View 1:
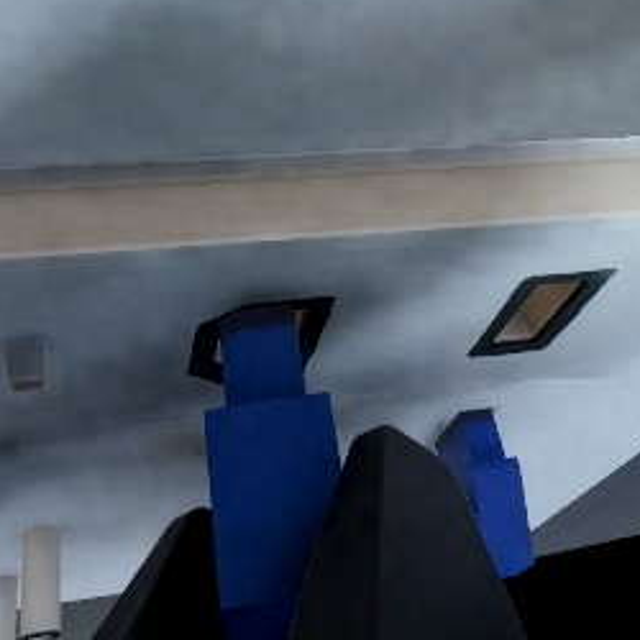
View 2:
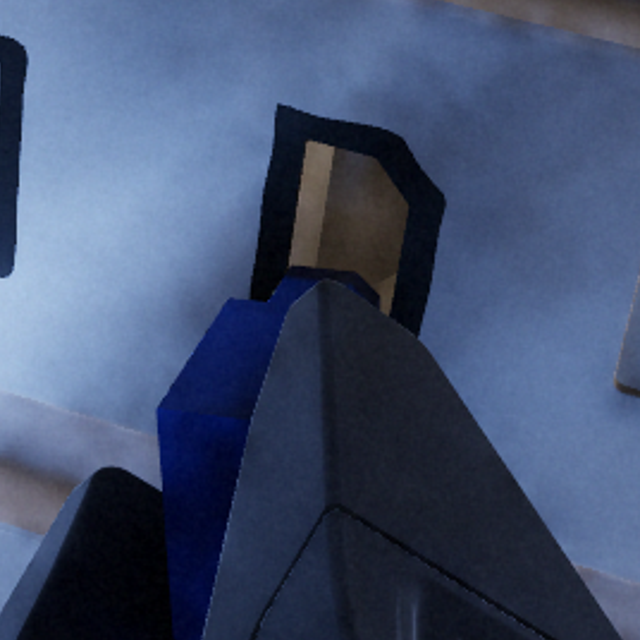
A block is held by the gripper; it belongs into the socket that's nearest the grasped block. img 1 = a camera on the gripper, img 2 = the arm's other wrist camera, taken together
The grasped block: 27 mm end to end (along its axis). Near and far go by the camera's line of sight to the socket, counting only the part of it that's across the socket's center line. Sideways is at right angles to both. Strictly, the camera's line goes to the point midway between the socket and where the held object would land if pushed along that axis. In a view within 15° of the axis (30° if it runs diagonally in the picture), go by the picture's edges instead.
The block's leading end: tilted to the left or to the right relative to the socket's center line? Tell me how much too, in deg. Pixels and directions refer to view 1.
Right, 1°

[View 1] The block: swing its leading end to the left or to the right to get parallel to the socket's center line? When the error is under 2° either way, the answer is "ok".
ok

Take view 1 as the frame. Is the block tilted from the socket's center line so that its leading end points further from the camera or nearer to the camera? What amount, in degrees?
Further, 1°

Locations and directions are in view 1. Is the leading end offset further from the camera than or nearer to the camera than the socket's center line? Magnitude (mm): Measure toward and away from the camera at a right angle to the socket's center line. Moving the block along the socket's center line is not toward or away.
Nearer, 9 mm
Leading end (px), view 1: [257, 340]
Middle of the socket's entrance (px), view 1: [256, 345]
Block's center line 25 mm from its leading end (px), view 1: [289, 599]
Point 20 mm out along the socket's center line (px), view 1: [283, 527]
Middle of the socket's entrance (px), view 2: [344, 248]
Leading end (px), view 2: [337, 354]
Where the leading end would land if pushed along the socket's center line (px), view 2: [347, 337]
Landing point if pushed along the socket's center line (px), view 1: [253, 315]
